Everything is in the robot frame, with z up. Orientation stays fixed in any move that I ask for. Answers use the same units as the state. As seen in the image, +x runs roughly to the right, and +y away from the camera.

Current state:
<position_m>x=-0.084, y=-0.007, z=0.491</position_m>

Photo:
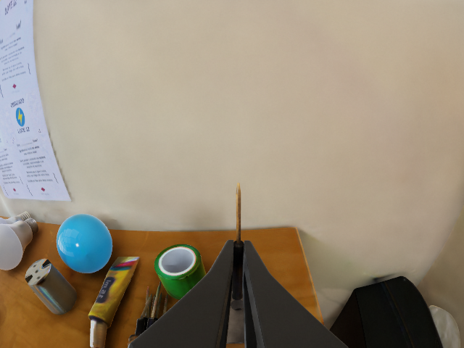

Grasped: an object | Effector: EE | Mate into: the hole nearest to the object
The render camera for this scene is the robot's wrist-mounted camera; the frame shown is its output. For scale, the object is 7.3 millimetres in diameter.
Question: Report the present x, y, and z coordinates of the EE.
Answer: x=-0.084, y=-0.007, z=0.491
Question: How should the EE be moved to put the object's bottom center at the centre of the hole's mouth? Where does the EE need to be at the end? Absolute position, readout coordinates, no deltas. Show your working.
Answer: Now at x=-0.084, y=-0.007, z=0.491
Move by x=0.000, y=-0.003, z=-0.007
x: -0.084 + 0.000 = -0.084
y: -0.007 - 0.003 = -0.010
z: 0.491 - 0.007 = 0.484
=> x=-0.084, y=-0.010, z=0.484
